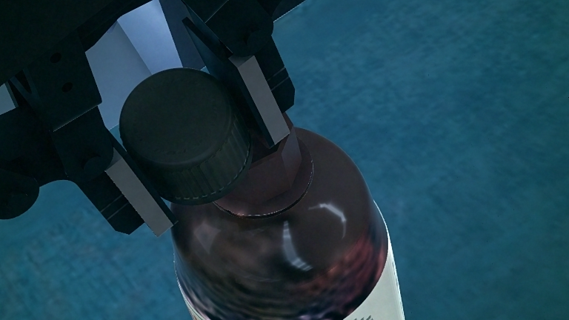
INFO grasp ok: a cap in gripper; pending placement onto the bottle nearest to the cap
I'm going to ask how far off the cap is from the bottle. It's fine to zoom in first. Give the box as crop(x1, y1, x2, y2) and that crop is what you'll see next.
crop(70, 20, 370, 320)
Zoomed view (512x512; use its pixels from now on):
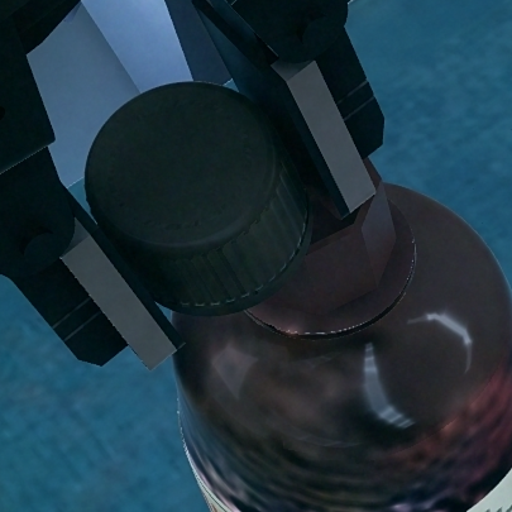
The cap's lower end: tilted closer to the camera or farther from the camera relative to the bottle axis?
farther
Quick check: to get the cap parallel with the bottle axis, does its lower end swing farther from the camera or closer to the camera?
closer
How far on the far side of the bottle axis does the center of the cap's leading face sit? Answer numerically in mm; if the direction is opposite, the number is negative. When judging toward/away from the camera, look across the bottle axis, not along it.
-4.9
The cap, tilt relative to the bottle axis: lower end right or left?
right
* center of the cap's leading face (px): (215, 226)
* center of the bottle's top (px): (300, 189)
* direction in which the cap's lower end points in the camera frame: [0.20, 0.45, 0.87]
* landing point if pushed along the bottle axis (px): (221, 243)
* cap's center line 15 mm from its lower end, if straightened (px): (193, 167)
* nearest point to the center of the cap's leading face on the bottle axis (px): (294, 172)
